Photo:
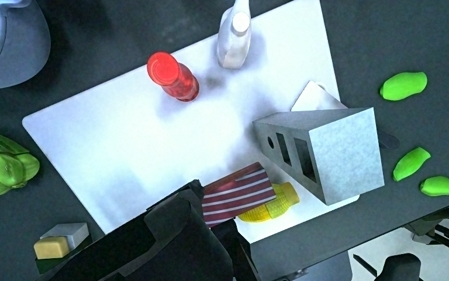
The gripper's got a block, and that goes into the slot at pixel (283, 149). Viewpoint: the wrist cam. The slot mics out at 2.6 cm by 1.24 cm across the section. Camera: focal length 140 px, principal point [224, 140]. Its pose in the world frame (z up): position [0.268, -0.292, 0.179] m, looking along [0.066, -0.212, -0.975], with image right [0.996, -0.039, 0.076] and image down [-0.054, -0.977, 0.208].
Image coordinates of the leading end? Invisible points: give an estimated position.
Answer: [267, 178]

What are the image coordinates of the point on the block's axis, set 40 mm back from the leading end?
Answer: [215, 202]

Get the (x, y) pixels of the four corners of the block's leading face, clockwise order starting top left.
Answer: [258, 160], [263, 167], [277, 198], [271, 189]

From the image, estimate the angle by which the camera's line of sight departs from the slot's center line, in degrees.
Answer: 70 degrees

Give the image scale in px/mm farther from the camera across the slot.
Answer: 0.5

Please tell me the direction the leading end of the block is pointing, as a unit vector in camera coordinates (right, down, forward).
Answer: [0.90, -0.43, -0.05]

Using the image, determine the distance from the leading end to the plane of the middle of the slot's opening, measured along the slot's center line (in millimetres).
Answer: 21.1 mm

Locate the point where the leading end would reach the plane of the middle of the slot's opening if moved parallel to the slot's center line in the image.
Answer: [296, 168]

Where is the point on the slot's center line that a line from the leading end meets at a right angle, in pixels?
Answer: [257, 158]

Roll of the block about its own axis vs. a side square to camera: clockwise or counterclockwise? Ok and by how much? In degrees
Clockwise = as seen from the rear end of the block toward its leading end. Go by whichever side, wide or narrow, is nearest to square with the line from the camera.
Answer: clockwise, 33 degrees

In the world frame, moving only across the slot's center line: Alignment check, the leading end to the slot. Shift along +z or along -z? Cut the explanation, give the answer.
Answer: -z

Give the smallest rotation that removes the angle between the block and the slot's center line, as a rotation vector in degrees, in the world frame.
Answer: [0, 1, -6]

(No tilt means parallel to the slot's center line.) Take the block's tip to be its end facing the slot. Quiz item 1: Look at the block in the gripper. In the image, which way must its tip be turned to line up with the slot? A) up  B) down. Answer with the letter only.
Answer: B

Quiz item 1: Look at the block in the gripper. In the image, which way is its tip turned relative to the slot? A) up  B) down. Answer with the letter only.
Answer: A

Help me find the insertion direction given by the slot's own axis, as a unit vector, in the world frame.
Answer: [0.95, 0.30, 0.00]

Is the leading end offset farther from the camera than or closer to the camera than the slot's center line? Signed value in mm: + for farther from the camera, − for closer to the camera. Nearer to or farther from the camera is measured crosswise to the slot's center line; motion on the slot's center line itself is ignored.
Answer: -6.4

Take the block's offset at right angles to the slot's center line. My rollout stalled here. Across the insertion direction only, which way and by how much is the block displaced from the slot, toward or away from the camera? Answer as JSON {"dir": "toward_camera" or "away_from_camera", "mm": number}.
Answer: {"dir": "toward_camera", "mm": 6.4}

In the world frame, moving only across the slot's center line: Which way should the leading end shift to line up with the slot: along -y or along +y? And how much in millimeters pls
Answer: +y, 10.3 mm
